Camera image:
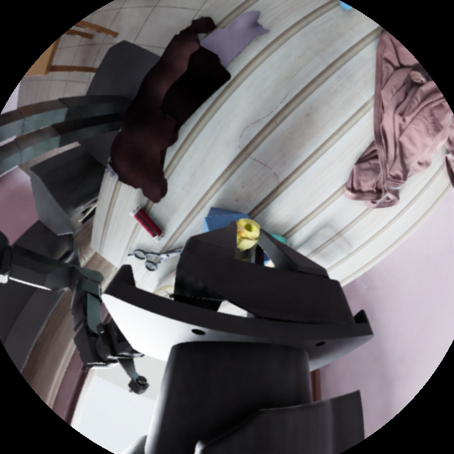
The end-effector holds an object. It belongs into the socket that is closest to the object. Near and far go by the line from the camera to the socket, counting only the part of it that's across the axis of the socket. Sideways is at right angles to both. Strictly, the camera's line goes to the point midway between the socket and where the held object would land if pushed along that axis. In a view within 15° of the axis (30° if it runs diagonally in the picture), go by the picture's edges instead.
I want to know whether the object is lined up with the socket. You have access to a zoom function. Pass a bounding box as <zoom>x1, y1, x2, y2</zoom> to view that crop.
<zoom>190, 190, 290, 290</zoom>
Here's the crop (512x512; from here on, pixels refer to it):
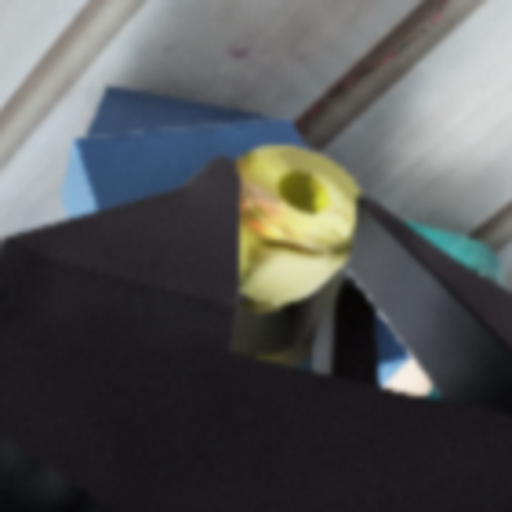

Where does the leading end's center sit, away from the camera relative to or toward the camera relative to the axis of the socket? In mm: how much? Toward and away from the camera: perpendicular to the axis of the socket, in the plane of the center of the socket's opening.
toward, 0.3 mm

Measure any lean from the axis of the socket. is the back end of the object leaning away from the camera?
yes
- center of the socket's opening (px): [245, 287]
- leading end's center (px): [252, 281]
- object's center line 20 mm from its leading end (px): [297, 204]
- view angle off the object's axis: 42°
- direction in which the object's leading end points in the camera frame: [-0.29, 0.66, 0.70]
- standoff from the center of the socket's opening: 2.7 mm
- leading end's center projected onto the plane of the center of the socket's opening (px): [248, 290]
